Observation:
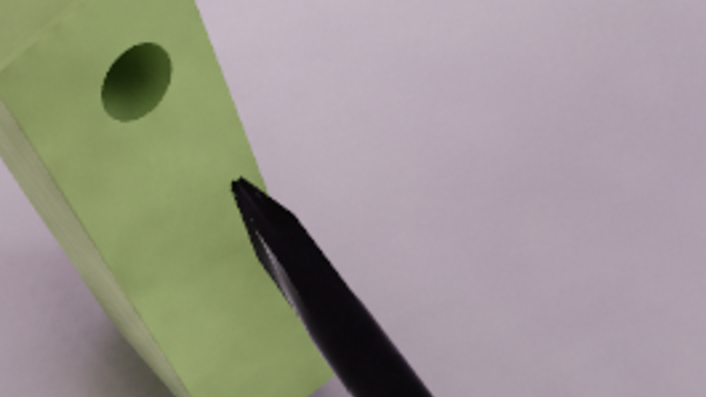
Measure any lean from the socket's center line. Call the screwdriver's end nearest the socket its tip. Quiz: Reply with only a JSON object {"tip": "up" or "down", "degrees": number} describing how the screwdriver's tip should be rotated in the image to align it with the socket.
{"tip": "down", "degrees": 9}
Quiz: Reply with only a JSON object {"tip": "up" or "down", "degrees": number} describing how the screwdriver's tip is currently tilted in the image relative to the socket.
{"tip": "up", "degrees": 9}
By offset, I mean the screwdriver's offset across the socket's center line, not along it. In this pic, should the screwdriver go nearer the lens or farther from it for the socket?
Nearer
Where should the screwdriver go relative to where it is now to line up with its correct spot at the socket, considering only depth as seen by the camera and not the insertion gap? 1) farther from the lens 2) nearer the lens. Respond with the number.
2
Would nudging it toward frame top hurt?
No
